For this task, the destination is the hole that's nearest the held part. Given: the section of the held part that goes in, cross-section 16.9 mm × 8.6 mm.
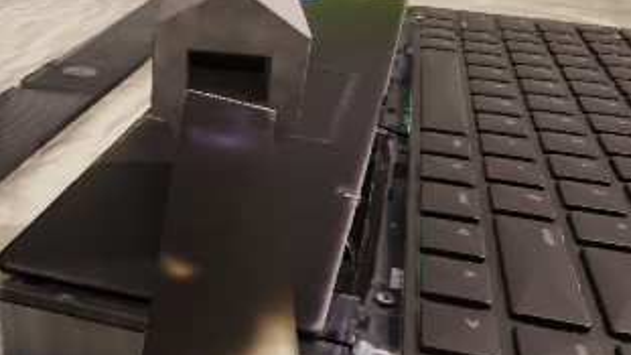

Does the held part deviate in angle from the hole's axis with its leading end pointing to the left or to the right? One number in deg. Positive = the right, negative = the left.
1
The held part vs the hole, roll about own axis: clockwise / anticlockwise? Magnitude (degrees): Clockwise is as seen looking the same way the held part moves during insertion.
Clockwise, 8°
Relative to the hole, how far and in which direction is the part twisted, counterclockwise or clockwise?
It's twisted 8° clockwise.
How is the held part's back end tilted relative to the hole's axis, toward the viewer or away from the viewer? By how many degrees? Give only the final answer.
Away, 1°
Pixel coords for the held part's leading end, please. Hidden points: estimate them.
[227, 120]
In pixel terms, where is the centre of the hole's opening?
[228, 76]
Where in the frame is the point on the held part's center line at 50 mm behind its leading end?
[222, 275]
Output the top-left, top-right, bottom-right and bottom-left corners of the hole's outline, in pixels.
[186, 49], [274, 56], [267, 103], [183, 96]
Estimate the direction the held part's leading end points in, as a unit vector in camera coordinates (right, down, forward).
[0.05, -0.57, 0.82]
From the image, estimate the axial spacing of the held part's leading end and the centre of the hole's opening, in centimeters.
2.61 cm
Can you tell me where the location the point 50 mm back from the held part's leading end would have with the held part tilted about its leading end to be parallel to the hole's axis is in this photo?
[226, 267]
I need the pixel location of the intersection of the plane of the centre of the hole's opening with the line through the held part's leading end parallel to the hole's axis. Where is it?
[227, 75]
